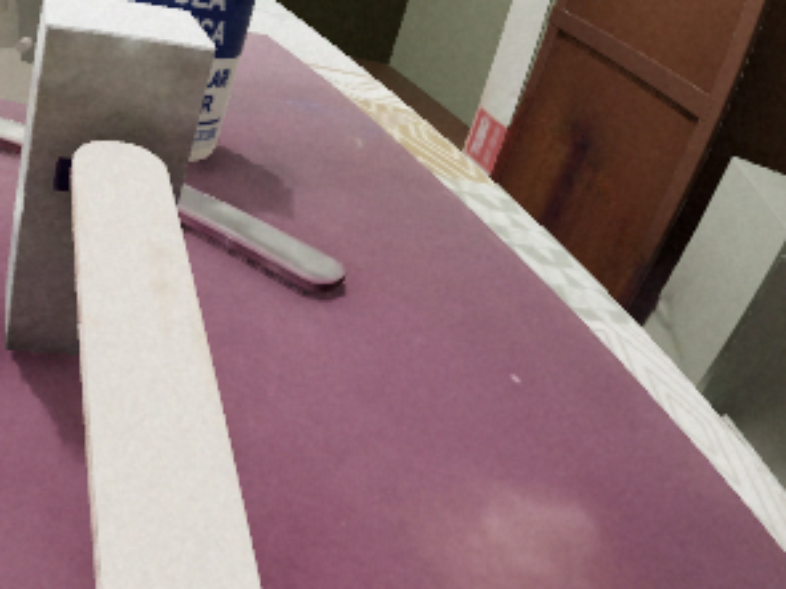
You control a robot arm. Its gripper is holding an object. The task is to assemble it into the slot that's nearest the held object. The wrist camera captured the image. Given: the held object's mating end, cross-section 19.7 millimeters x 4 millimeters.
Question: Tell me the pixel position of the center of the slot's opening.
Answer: [109, 179]
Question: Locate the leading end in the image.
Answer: [115, 148]
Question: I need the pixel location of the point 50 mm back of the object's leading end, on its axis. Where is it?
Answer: [138, 309]
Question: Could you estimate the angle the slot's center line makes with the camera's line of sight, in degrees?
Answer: 27.6°
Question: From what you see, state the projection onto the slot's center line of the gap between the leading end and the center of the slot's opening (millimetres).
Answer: 9.4 mm
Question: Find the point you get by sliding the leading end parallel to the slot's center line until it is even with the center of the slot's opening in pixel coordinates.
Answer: [111, 131]
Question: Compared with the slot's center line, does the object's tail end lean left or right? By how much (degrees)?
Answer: Left, 2.7°
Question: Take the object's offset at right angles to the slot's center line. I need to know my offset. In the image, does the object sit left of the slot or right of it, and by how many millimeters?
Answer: Right of it, 2.8 mm
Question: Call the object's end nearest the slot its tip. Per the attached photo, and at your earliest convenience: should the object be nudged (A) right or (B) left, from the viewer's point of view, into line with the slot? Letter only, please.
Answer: B
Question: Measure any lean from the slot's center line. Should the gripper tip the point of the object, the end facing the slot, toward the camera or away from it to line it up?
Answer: Away from it
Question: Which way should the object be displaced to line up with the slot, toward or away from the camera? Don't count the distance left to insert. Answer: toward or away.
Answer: away
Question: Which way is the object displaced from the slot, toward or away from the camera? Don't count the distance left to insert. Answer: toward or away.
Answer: toward
